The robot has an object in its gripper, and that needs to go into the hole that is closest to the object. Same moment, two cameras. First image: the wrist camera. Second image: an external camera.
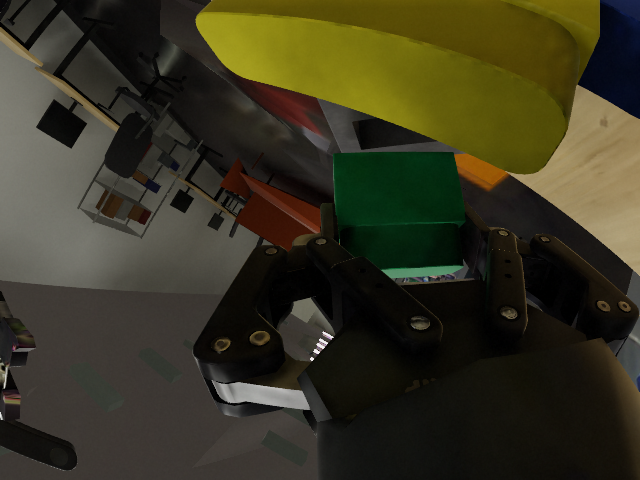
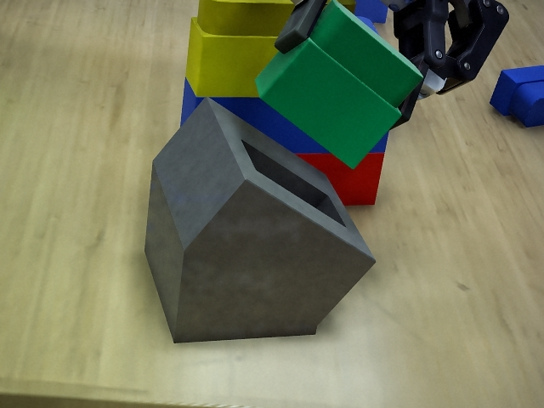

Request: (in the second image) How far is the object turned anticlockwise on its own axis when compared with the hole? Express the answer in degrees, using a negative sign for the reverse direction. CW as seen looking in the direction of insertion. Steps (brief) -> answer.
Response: Across its leading end, its midline runs from (256, 88) to (348, 159)
Matched to the hole, that would run from (259, 93) to (345, 153)
So it's rolled about 13° clockwise
So: -13
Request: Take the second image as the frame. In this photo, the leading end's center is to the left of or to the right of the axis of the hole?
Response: left
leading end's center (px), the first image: (391, 166)
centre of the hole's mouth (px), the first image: (410, 130)
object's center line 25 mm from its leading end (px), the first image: (396, 209)
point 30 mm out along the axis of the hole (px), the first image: (417, 174)
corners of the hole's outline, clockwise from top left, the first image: (351, 121), (465, 109), (459, 139), (361, 150)
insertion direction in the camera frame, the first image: [-0.02, -0.97, 0.26]
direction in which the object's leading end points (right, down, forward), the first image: [-0.03, -0.96, 0.27]
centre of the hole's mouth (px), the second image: (293, 183)
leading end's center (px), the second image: (303, 124)
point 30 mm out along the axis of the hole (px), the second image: (331, 141)
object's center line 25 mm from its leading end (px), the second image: (335, 88)
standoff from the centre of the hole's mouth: 27.0 mm
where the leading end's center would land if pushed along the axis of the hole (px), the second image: (270, 163)
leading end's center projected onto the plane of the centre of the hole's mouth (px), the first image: (385, 125)
